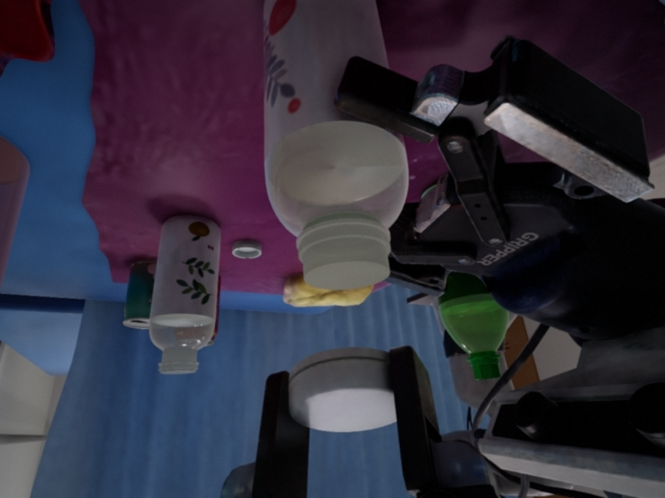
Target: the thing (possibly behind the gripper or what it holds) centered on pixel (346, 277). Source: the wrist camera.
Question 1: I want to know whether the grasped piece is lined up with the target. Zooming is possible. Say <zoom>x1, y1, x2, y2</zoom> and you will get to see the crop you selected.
<zoom>190, 150, 490, 450</zoom>
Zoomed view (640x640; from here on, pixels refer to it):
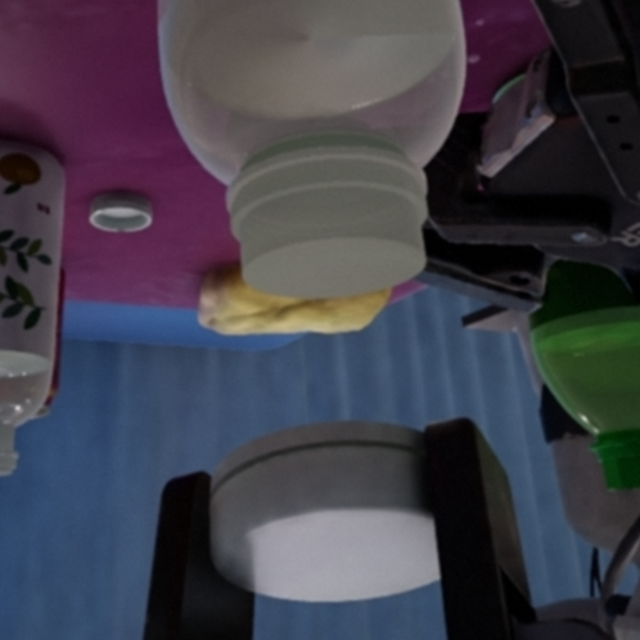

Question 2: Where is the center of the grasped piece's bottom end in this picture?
(336, 482)

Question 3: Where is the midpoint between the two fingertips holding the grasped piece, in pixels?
(333, 464)

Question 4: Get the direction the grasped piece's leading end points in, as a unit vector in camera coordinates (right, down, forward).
[-0.04, -0.73, 0.69]

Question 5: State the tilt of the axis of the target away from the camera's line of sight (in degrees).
71.4 degrees

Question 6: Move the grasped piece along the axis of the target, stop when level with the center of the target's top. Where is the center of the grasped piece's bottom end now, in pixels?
(317, 250)

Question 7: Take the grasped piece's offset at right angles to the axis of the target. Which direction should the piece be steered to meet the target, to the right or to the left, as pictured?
It should be steered to the right.

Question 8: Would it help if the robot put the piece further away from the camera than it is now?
Yes

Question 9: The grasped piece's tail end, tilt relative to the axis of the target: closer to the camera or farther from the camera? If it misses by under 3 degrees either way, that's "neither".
closer

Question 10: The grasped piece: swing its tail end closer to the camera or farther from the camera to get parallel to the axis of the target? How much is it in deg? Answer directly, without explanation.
farther, 20.2 degrees
